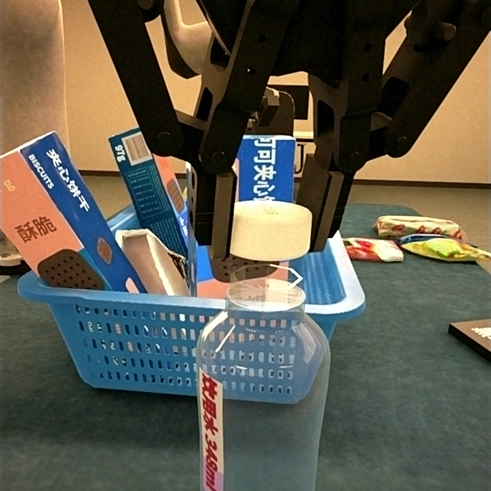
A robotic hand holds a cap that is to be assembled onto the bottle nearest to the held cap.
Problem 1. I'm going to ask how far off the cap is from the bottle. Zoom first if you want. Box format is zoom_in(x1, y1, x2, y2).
zoom_in(200, 190, 350, 340)
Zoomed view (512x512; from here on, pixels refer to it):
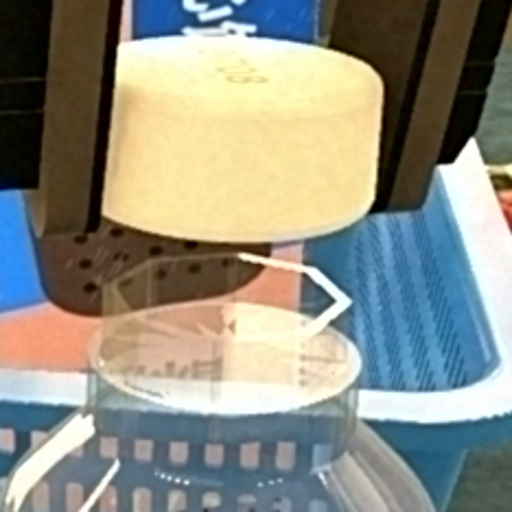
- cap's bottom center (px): [224, 196]
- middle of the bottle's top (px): [226, 294]
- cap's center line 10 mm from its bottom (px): [228, 118]
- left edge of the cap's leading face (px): [78, 189]
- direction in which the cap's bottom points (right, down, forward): [-0.03, 0.95, 0.31]
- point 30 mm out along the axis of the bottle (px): [236, 56]
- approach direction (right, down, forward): [-0.03, 0.95, 0.30]
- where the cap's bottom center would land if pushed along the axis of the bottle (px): [221, 287]

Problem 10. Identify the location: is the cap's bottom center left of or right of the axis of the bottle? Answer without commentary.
left

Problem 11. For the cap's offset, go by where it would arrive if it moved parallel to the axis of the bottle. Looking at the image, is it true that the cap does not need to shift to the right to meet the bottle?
No

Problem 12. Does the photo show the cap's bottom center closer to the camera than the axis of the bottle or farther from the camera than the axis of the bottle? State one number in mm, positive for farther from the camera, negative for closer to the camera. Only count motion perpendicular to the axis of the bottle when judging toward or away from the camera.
2

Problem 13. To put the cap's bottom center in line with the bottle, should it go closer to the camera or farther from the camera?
closer

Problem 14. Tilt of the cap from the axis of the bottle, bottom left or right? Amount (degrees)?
0°

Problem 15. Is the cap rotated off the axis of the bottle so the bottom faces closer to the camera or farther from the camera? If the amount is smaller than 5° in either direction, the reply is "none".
none
